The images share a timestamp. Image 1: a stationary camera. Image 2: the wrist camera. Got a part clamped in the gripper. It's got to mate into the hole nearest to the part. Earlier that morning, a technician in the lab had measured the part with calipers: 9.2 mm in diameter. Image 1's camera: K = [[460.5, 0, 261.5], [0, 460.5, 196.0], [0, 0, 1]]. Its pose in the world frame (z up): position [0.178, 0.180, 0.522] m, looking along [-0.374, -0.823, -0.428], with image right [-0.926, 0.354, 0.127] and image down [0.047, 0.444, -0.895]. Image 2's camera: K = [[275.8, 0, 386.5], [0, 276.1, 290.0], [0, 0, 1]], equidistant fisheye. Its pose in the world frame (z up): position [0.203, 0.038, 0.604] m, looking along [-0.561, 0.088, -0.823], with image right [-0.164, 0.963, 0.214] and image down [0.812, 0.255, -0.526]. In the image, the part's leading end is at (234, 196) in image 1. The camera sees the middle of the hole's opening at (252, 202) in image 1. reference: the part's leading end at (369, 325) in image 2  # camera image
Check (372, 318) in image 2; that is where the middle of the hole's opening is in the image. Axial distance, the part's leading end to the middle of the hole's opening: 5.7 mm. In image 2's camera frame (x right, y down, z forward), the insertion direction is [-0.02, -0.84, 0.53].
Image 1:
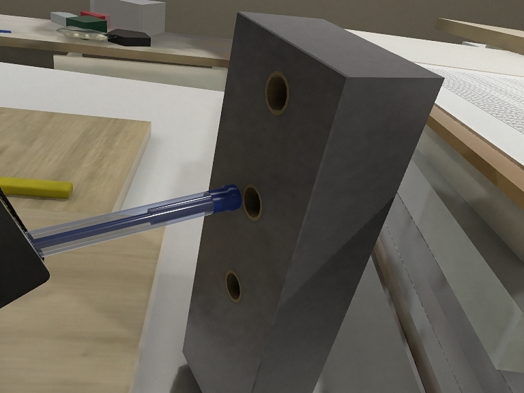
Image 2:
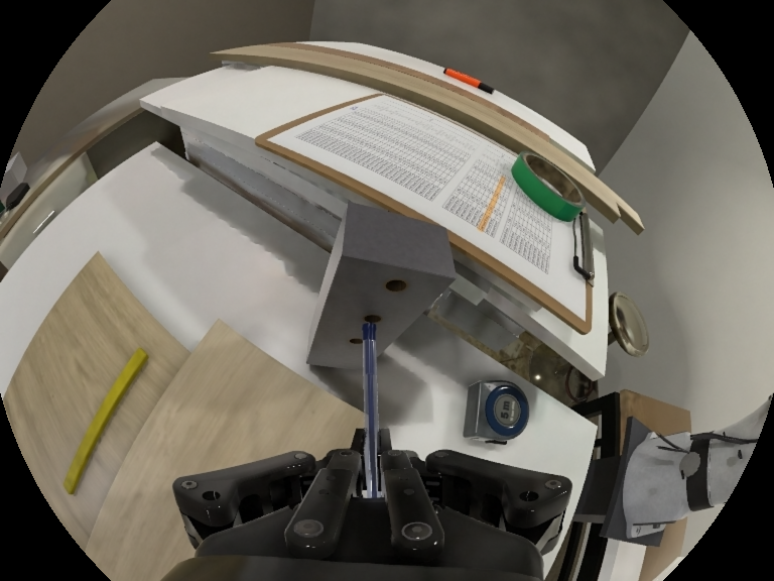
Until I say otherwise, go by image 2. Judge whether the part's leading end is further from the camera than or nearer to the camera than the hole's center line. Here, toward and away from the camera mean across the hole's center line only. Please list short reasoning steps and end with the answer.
Image 2: leading end at (369, 325), hole at (372, 318)
Image 1: leading end at (234, 196), hole at (252, 202)
Let g be the gap along the axis, d the offset away from image 2's camera, and s the offset to the right in image 2
s ≈ -2.0 mm
In image 2 it looks 4.0 mm out along the axis: 0.9 g + 0.45 d = 4.0
In image 1 it looks -2.9 mm across the axis (down is positive): 0.93 d + 0.37 s = -2.9
Solving: g = 5.6 mm, d = -2.3 mm
Final answer: nearer

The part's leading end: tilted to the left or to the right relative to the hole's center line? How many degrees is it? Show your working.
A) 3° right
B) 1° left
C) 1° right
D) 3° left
Leading end at (369, 325)
50 mm back along its center line: (371, 408)
If it were straight, that would be at (368, 408)
The difference has a component of 2.4 px to the right
At about 1.83 px/mm, that's 2.4 / 1.83 = 1.3 mm
Its back end leans asin(1.3 / 50) = 1° that way, so its leading end points to the left
Final answer: B

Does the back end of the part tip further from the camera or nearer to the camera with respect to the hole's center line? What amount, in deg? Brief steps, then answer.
If it were straight, the part would be seen about 65° from end-on
It's seen about 69° from end-on
Its back end leans 69 - 65 = 4° further from the camera, so its leading end points nearer to the camera
Final answer: further, 4°
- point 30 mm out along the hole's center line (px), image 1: (169, 215)
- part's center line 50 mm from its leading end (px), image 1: (82, 233)
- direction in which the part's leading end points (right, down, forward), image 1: [0.83, -0.21, 0.52]
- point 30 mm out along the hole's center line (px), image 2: (372, 365)
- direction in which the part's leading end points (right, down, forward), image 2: [-0.04, -0.88, 0.47]
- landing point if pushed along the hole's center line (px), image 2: (369, 317)
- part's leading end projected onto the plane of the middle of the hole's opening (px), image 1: (249, 194)
